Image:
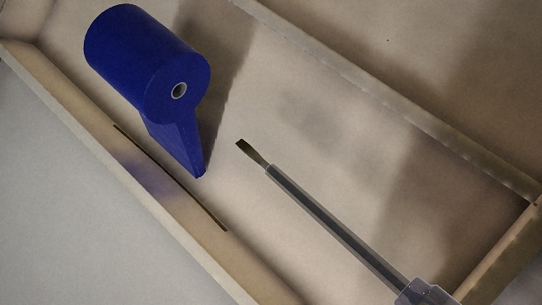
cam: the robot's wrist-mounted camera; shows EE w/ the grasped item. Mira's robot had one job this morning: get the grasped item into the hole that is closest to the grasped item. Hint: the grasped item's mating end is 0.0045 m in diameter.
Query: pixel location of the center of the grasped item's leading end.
(238, 141)

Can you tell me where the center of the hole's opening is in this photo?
(179, 90)

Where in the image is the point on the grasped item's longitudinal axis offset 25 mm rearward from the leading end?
(293, 190)

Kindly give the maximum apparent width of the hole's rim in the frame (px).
16

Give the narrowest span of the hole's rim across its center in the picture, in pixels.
10

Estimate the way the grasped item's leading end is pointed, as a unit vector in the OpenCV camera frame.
[-0.69, -0.60, 0.42]

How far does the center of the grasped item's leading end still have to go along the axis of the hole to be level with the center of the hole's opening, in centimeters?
2.52 cm

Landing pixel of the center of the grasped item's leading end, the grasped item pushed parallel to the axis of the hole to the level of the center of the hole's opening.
(188, 98)

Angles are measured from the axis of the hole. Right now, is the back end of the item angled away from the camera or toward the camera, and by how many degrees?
Toward the camera, 2 degrees

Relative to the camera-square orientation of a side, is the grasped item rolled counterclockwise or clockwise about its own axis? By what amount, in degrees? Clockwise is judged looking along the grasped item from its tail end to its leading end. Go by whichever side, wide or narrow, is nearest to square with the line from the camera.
Can't tell exactly from this view: probably between 42 degrees clockwise and 14 degrees clockwise. A closer look or another angle would help.

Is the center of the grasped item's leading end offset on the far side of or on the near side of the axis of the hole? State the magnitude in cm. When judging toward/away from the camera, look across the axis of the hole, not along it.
0.70 cm to the far side

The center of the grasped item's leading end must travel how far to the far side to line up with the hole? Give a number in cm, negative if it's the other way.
-0.70

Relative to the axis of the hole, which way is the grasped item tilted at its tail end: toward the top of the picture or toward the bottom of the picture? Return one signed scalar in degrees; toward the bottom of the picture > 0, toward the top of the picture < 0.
1

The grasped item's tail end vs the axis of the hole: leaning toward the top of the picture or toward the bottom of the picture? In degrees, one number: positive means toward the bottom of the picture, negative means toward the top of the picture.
1
